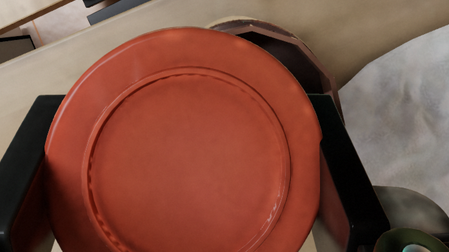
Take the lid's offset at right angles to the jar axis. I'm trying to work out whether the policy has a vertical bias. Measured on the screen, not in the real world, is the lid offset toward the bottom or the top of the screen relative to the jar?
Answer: Bottom

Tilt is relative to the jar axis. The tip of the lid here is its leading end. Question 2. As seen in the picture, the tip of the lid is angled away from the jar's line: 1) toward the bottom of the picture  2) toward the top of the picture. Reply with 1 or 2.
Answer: 1

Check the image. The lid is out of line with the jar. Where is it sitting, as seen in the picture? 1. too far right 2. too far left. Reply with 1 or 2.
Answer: 2

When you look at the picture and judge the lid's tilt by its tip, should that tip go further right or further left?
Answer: The tip should go further right.

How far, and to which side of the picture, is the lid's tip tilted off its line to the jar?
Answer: 7° to the left

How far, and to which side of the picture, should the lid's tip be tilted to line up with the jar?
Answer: 7° to the right
